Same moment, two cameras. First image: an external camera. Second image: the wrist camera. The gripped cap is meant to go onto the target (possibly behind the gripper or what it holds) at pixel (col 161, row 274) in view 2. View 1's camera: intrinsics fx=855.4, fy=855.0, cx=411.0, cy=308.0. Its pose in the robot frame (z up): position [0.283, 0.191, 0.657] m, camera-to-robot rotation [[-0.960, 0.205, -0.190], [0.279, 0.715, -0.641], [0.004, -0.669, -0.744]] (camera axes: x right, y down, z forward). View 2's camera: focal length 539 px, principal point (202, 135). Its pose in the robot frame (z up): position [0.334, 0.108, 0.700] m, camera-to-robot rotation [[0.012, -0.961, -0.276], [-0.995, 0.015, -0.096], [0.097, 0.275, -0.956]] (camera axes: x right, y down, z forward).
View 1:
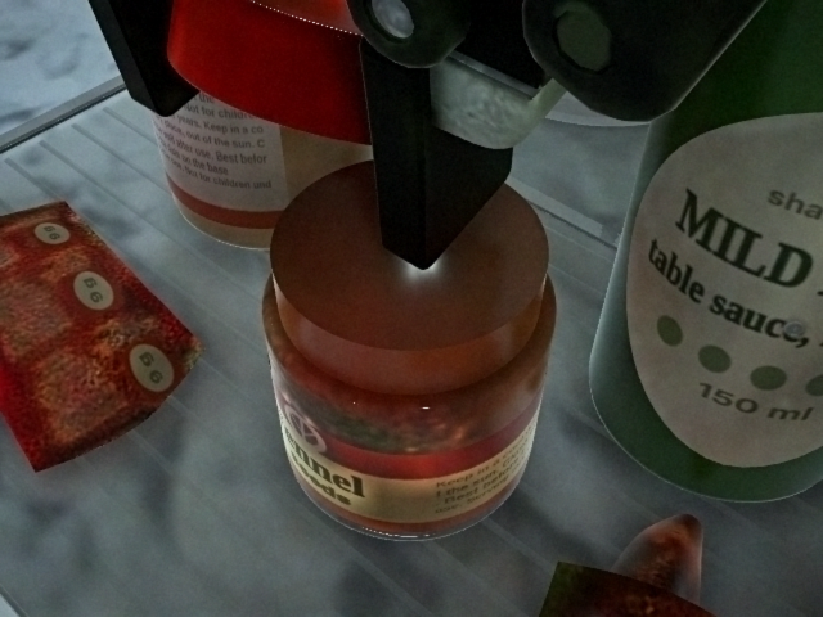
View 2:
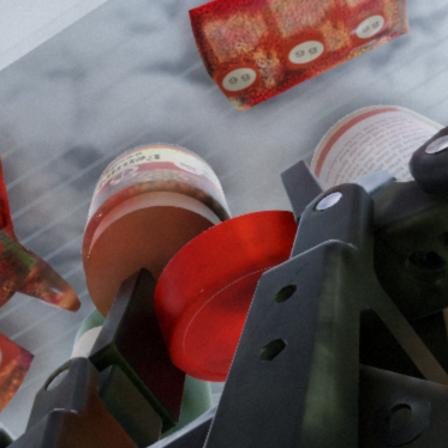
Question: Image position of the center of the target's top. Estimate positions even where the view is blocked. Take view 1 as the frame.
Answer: (409, 242)
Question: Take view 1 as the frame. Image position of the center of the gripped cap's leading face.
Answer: (327, 84)
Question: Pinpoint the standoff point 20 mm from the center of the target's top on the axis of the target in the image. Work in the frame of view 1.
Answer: (409, 126)
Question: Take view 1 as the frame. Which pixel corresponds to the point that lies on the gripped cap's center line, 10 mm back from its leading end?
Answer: (342, 14)
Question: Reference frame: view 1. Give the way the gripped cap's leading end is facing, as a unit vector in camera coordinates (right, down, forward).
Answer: [-0.25, 0.84, 0.49]
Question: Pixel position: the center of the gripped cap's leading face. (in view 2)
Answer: (244, 279)
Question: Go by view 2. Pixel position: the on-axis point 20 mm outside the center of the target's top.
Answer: (163, 319)
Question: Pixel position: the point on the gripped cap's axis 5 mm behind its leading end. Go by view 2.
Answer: (252, 295)
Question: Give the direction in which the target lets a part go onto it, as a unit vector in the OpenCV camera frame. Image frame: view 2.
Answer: [-0.10, -0.28, 0.96]
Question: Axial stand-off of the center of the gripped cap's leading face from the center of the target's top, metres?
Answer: 0.015 m
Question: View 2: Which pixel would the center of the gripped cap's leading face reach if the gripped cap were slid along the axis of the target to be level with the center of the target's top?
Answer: (234, 249)
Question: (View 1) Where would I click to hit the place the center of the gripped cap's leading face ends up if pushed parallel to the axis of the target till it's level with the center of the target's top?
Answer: (334, 167)
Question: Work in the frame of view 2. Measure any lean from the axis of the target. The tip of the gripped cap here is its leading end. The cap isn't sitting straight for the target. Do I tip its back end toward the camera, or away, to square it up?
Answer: Toward
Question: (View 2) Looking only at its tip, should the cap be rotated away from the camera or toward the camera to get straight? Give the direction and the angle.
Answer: Away from the camera, 21°
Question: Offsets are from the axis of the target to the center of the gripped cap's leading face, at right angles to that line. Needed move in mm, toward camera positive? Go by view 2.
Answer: -3 mm
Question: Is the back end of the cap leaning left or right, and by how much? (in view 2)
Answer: Right, 9°
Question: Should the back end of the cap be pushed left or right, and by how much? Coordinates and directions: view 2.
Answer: Left, 9°
